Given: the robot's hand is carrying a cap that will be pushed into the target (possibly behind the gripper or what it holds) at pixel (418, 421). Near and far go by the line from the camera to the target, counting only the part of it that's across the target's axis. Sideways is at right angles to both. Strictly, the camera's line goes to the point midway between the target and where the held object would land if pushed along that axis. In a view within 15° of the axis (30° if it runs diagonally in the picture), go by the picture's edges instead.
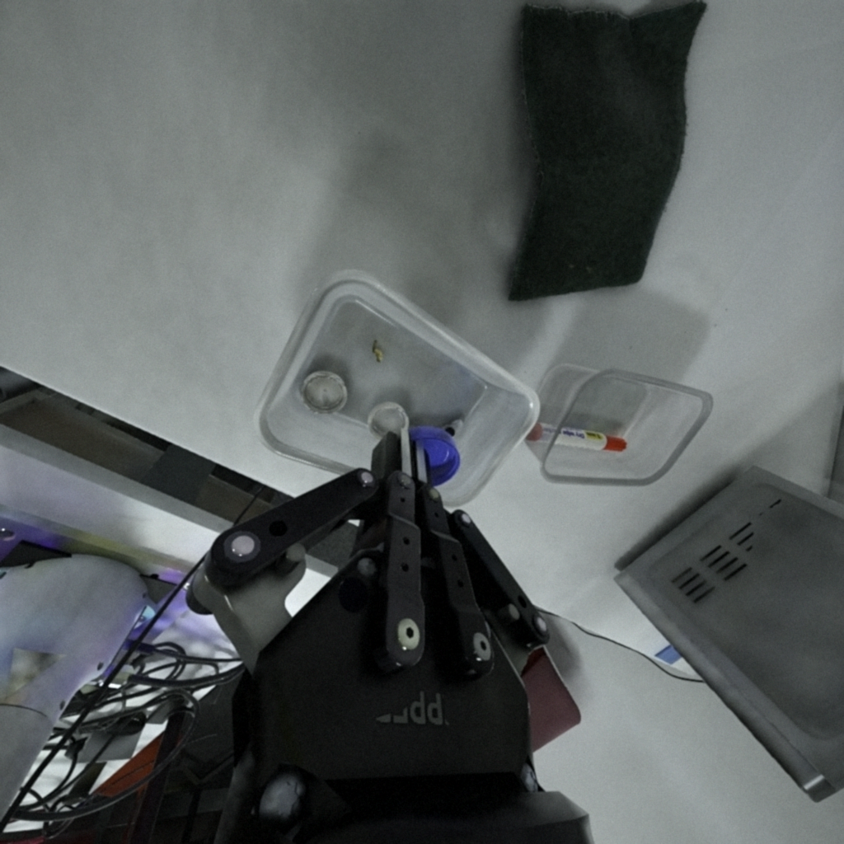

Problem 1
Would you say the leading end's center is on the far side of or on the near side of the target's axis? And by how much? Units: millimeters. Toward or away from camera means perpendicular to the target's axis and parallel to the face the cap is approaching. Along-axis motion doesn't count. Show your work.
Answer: Leading end at x=424, y=451, target at x=418, y=421
Gap along the axis ≈ 18.3 mm
Pushed straight in, it lands at x=416, y=436
Its miss has a component of 12.6 px to the far side
Scale that way ≈ 1.27 px/mm
Offset = 12.6 / 1.27 = 9.9 mm
Final answer: 9.9 mm to the far side
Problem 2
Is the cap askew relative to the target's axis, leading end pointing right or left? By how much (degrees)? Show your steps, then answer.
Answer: Leading end at x=424, y=451
10 mm back along its center line: x=425, y=463
If it were straight, that would be at x=429, y=461
The difference has a component of 4.2 px left
At about 1.72 px/mm, that's 4.2 / 1.72 = 2.4 mm
Its tail end leans asin(2.4 / 10) = 14° that way, so its leading end points right
Final answer: 14° right
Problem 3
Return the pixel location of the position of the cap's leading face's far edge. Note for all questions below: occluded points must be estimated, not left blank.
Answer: x=436, y=472
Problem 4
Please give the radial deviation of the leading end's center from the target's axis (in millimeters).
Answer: 11.6
